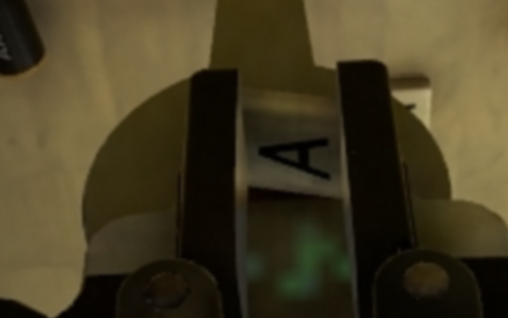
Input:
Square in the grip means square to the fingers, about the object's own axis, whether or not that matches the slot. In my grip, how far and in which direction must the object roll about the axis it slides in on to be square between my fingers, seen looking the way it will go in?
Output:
12.6° counterclockwise

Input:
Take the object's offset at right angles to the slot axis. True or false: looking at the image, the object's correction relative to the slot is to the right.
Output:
False

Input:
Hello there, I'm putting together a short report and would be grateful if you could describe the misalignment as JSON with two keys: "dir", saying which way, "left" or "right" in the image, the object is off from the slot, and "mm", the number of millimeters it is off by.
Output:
{"dir": "right", "mm": 5}

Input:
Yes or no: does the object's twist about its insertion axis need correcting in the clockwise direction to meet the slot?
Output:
No

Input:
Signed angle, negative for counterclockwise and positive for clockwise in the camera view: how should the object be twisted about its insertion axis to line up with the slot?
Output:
-12.7°

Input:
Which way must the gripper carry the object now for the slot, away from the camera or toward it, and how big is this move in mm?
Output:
Away from the camera, 3 mm.

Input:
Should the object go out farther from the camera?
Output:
Yes
